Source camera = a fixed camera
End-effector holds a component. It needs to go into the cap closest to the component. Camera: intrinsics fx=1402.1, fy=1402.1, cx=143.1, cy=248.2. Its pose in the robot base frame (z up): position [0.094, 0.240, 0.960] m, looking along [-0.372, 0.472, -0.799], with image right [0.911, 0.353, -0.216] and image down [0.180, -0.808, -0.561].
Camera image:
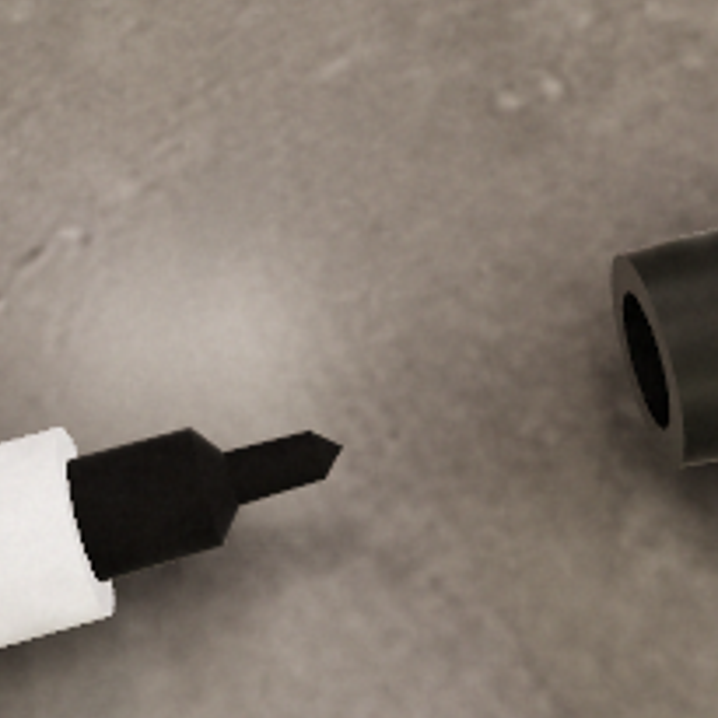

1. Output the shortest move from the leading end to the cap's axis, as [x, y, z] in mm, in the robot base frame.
[-0.3, 0.5, 2.2]
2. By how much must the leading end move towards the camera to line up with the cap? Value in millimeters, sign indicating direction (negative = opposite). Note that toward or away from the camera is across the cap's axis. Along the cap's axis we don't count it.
2
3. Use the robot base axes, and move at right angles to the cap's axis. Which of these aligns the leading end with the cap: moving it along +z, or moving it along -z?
+z
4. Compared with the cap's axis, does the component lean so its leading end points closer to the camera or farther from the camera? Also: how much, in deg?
farther, 3 degrees
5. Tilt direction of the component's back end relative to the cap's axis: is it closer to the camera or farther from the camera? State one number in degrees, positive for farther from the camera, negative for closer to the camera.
-3
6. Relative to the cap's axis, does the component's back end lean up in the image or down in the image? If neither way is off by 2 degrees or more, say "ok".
down
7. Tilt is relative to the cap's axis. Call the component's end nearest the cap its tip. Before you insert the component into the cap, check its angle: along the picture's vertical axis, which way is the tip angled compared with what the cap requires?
Up
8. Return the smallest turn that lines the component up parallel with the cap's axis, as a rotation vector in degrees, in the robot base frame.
[0, -1, -4]
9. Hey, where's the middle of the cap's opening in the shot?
(645, 360)
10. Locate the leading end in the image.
(343, 447)
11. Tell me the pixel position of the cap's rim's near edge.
(660, 356)
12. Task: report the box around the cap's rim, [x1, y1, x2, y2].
[622, 291, 670, 429]
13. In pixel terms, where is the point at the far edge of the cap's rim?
(632, 363)
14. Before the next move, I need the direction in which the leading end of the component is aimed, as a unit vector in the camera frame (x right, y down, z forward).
[0.96, -0.28, -0.06]
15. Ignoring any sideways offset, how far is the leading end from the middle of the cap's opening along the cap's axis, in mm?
23 mm
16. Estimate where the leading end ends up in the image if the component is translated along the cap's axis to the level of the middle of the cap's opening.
(646, 381)
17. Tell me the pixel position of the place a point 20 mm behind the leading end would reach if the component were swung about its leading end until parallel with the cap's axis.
(95, 501)
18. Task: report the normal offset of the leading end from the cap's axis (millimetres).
2 mm
